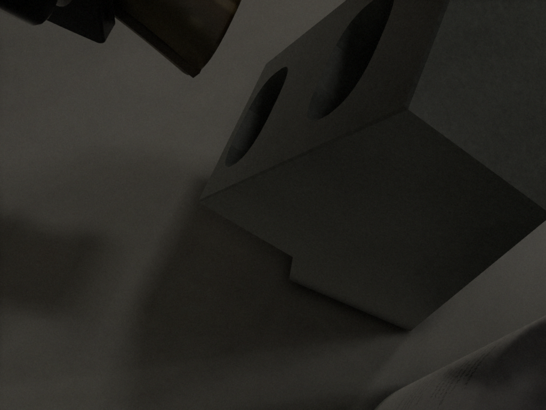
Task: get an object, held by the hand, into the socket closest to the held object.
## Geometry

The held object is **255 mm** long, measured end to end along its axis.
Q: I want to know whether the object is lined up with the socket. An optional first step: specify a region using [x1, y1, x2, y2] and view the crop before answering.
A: [150, 0, 420, 270]
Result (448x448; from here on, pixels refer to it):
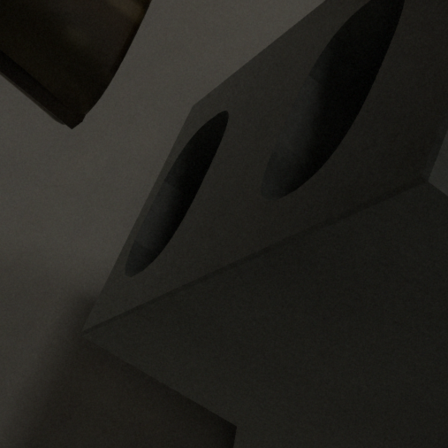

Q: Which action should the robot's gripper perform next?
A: Swing the object's rear end 4 deg away from the camera, pivoting on its leading end. Move the object 15.3 mm down in the image and 10.3 mm away from the camera. Then slide it straight in.
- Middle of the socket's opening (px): (175, 193)
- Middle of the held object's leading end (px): (115, 53)
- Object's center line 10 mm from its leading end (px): (68, 19)
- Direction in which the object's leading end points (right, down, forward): [0.79, 0.48, 0.39]
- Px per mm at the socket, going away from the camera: 1.2
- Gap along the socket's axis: 25.7 mm
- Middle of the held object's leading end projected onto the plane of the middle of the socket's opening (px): (230, 133)
